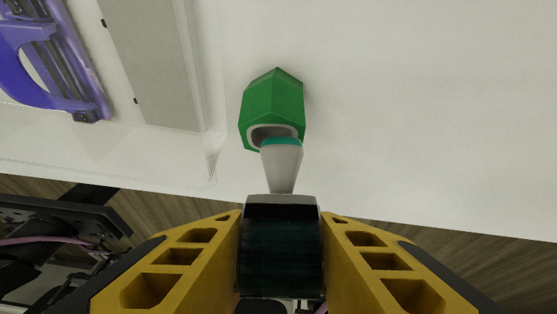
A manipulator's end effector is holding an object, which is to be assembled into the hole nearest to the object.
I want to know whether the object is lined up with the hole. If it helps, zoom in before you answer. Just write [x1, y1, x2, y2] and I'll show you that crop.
[160, 4, 470, 314]
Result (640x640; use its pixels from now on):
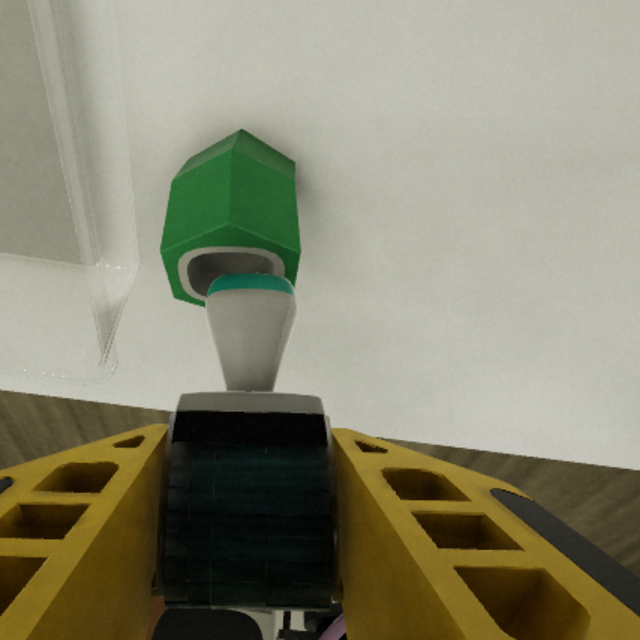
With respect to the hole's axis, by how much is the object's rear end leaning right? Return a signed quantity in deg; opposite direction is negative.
-1
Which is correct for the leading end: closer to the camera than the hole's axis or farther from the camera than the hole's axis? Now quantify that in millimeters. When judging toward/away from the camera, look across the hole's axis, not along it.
Closer, 1.9 mm
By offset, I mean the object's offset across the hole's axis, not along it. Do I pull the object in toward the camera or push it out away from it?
Push it out away from the camera, 1.9 mm.
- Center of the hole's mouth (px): (231,277)
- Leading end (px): (251,287)
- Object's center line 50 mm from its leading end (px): (249,452)
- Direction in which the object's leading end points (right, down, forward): [0.02, -0.84, 0.53]
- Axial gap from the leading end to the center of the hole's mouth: 5.2 mm
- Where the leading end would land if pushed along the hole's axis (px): (251,274)
